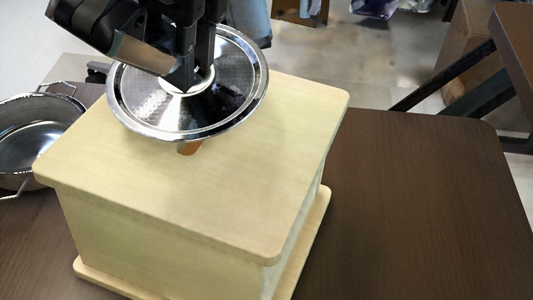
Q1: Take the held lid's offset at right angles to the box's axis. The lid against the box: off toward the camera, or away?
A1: away

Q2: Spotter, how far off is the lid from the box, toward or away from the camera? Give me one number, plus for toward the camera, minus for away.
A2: -12.2 mm

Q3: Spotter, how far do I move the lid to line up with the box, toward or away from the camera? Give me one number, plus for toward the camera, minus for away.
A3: +12.2 mm

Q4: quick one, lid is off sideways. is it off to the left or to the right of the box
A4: to the left

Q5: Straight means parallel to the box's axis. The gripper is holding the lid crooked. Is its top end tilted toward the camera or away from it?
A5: toward

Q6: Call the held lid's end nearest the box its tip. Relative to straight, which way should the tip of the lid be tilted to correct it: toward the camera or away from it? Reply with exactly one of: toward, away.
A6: toward

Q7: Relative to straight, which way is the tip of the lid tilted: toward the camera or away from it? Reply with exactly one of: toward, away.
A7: away

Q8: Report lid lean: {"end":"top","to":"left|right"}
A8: {"end":"top","to":"left"}

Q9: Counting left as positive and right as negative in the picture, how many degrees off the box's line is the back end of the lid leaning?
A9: 5°

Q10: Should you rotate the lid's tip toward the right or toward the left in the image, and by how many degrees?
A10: Toward the left, 5°
